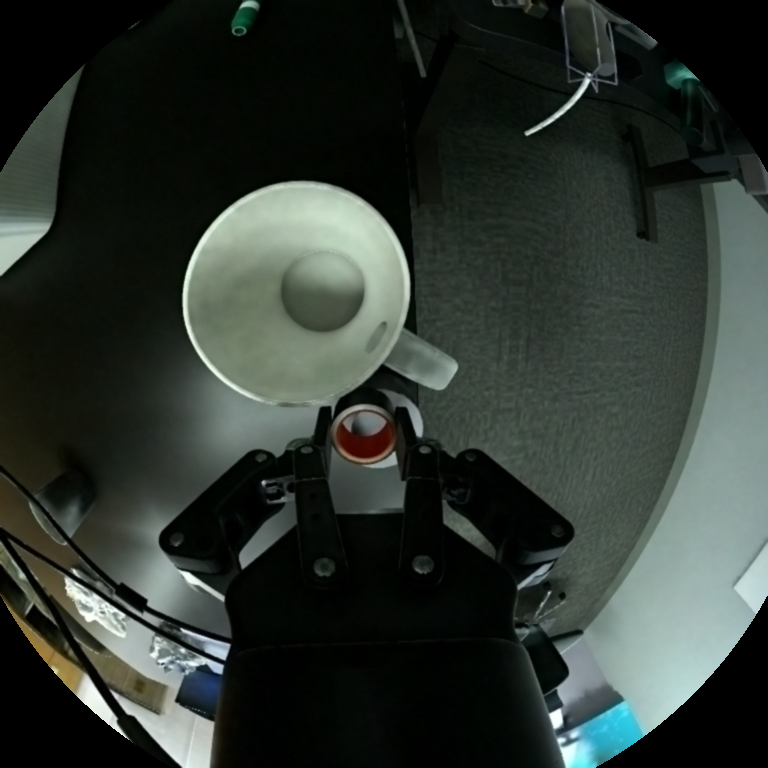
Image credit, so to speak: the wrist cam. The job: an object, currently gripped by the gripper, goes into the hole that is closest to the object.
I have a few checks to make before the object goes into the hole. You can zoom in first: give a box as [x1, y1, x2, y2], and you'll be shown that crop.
[260, 330, 430, 500]
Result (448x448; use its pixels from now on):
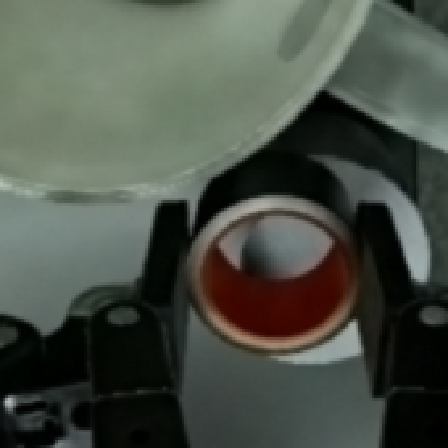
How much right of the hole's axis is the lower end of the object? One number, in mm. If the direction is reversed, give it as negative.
-8
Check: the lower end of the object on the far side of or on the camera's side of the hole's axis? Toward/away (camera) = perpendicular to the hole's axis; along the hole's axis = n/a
camera's side
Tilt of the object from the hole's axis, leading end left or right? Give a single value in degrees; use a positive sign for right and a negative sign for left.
+0.4
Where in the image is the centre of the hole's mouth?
[315, 267]
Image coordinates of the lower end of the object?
[275, 226]
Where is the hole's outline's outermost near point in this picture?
[308, 198]
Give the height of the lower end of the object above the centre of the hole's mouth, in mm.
12
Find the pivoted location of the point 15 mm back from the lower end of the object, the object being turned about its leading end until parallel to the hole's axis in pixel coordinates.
[276, 255]
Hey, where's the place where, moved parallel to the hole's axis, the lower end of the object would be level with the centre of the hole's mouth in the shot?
[274, 204]
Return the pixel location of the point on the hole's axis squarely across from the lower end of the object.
[318, 291]
